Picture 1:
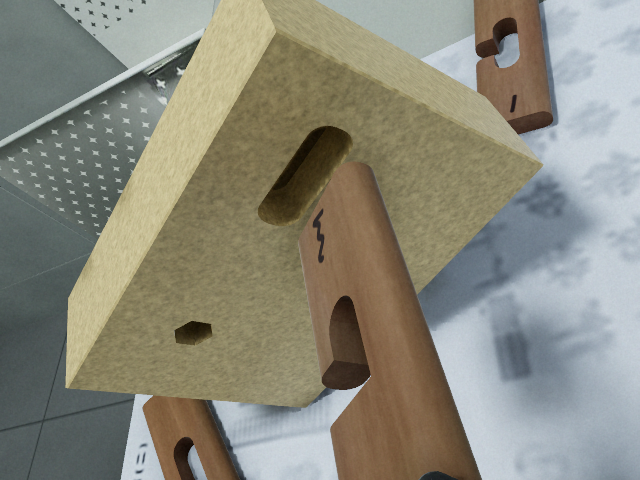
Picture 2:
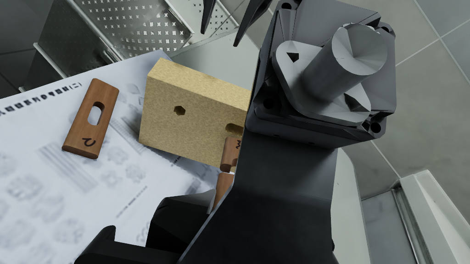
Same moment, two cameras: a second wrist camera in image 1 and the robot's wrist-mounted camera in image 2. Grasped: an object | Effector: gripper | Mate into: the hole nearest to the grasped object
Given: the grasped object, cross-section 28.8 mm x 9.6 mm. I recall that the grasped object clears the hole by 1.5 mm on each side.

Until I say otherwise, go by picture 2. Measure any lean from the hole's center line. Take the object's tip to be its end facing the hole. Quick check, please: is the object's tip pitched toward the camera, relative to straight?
No
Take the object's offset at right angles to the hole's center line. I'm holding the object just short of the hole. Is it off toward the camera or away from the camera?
It's off away from the camera.
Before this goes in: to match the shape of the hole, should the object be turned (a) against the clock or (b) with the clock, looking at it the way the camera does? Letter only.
b
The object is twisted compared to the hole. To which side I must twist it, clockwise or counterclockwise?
Clockwise
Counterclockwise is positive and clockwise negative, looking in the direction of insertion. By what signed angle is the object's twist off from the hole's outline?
+9.4°
